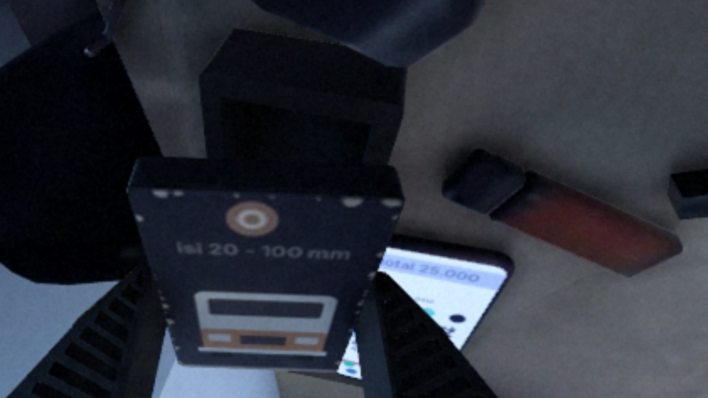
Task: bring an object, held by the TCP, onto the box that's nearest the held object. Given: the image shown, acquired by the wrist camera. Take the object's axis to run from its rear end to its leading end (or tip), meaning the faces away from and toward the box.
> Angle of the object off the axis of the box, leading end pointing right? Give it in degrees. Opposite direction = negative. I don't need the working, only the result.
-14

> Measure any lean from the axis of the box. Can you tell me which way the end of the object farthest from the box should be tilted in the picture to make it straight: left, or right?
Left

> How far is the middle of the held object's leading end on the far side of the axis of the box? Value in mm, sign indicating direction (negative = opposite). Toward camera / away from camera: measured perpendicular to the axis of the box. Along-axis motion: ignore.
-3

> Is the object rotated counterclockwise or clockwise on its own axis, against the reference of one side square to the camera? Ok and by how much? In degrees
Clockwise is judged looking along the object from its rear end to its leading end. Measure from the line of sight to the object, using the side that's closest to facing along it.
0°

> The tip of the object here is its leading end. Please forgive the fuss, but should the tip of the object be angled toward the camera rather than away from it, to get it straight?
Yes

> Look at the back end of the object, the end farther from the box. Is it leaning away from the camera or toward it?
Toward it

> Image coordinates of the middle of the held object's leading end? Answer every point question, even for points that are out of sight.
[262, 278]

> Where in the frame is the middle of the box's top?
[287, 201]

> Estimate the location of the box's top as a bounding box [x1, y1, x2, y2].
[196, 68, 408, 290]

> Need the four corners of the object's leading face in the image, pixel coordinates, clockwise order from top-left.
[133, 155], [401, 165], [336, 348], [182, 342]

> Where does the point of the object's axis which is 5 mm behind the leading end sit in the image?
[261, 292]

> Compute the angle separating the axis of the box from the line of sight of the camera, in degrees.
48°

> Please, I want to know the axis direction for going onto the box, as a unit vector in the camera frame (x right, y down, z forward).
[0.27, -0.71, 0.65]

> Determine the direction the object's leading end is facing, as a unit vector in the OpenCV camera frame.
[0.03, -0.73, 0.68]

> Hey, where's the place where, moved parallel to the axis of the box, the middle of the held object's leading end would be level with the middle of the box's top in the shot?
[288, 197]

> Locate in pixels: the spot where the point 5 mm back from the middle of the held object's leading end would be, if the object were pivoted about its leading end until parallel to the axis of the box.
[257, 291]

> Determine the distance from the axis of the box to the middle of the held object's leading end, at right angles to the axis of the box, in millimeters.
3 mm
